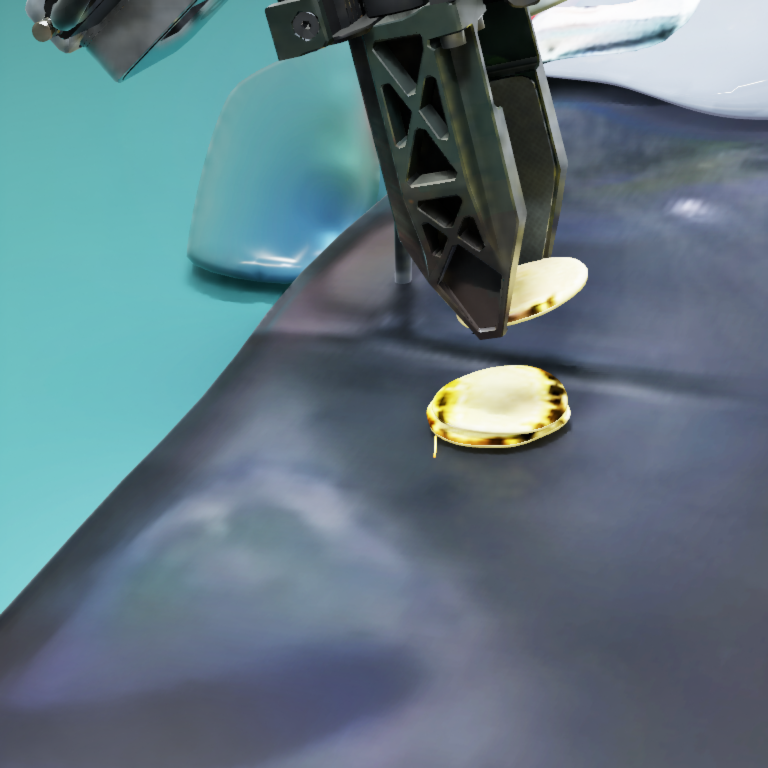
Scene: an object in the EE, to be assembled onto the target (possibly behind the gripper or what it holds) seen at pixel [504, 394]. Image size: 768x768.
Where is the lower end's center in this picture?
(524, 299)

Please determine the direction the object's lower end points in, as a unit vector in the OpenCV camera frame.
[0.36, 0.86, 0.36]

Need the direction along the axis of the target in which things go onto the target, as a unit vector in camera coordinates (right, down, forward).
[0.07, 0.90, 0.44]

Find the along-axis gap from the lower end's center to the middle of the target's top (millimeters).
25.5

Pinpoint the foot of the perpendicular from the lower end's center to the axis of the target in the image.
(499, 298)

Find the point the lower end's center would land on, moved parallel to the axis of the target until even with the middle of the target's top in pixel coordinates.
(529, 395)

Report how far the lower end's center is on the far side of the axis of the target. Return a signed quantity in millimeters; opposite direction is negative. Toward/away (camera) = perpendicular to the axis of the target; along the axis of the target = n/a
-1.3

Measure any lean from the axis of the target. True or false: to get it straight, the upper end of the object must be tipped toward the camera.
True

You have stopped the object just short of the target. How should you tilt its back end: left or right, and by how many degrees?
Right, 17°
